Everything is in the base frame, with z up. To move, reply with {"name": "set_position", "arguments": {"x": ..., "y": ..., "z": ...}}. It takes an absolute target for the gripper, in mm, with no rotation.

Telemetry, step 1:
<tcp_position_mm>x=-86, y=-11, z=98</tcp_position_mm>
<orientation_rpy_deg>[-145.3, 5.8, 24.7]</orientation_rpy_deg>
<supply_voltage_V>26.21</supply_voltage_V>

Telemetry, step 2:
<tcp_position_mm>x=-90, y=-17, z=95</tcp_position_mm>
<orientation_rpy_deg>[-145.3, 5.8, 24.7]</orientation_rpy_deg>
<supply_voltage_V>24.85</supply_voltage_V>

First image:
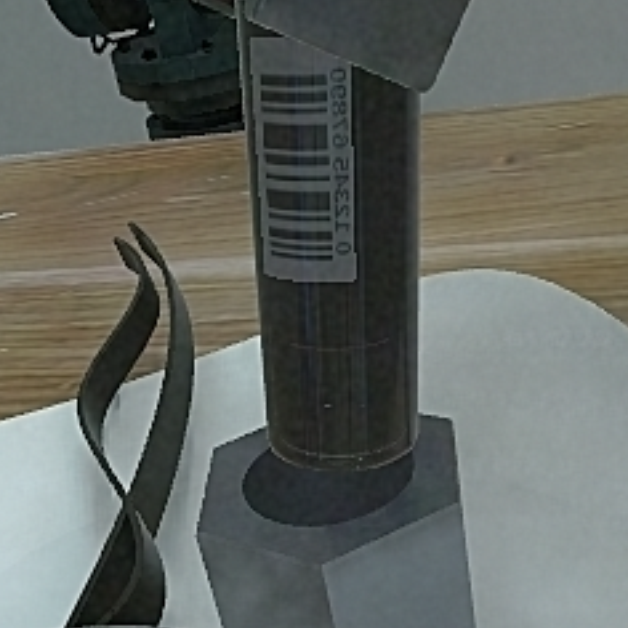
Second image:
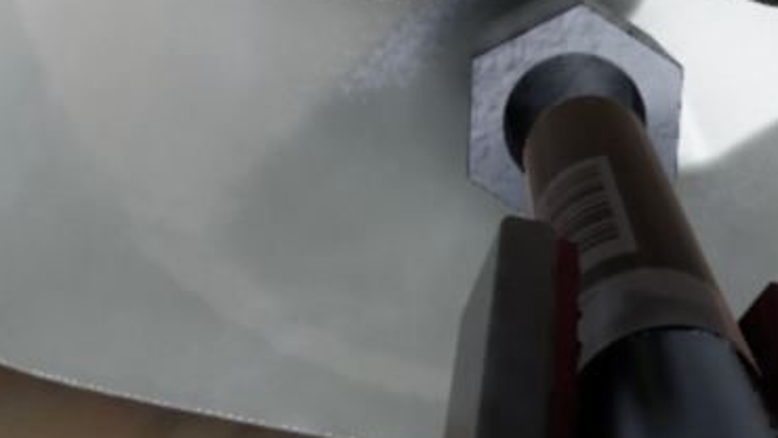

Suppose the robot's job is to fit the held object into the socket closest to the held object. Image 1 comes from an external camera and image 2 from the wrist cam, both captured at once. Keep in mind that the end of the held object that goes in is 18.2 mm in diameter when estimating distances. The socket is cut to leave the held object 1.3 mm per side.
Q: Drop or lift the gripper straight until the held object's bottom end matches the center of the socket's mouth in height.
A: {"name": "set_position", "arguments": {"x": -90, "y": -17, "z": 93}}
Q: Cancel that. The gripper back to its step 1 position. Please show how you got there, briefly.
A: Now at x=-90, y=-17, z=95
Move by x=4, y=6, z=3
x: -90 + 4 = -86
y: -17 + 6 = -11
z: 95 + 3 = 98
Answer: {"name": "set_position", "arguments": {"x": -86, "y": -11, "z": 98}}
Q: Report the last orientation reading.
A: [-145.3, 5.8, 24.7]
